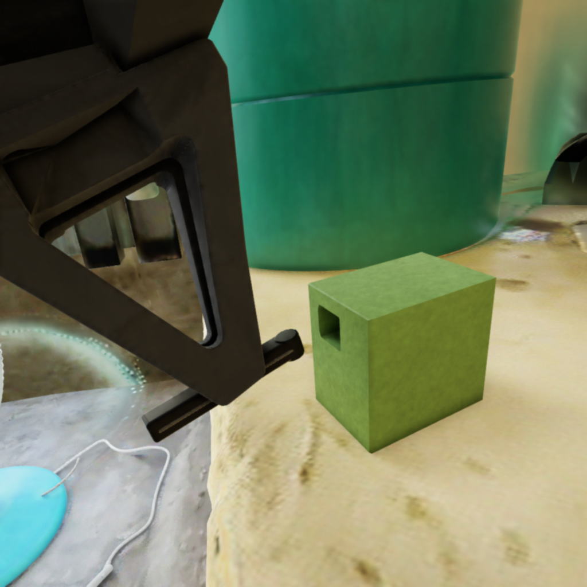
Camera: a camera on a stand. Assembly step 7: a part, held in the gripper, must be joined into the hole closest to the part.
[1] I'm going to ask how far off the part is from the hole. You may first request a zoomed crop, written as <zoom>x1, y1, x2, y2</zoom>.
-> <zoom>220, 230, 380, 390</zoom>
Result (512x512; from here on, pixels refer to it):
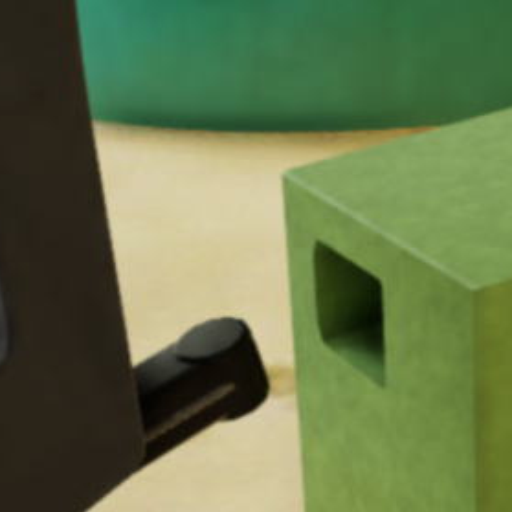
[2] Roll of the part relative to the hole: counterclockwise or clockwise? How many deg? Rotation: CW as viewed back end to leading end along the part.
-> 6° counterclockwise
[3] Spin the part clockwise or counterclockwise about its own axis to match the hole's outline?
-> clockwise
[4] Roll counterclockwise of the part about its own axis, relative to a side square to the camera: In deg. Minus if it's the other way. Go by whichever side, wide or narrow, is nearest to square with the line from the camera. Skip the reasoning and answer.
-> -31
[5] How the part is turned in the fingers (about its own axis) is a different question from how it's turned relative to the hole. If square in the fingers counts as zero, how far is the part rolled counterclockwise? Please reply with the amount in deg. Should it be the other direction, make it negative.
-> -15
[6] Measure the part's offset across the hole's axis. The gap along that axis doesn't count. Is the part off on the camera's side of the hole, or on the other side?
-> the camera's side
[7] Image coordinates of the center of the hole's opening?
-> x=348, y=311
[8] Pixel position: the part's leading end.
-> x=251, y=348
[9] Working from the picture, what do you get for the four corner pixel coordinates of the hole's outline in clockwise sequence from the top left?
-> x=311, y=235, x=382, y=281, x=386, y=391, x=318, y=339
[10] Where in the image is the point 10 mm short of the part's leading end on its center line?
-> x=159, y=403
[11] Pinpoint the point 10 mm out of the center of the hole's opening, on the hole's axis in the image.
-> x=256, y=342
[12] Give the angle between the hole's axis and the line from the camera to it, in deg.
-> 63
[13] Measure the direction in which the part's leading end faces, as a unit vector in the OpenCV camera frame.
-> [0.81, -0.45, 0.38]
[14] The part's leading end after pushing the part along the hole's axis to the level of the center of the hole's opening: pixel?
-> x=363, y=310
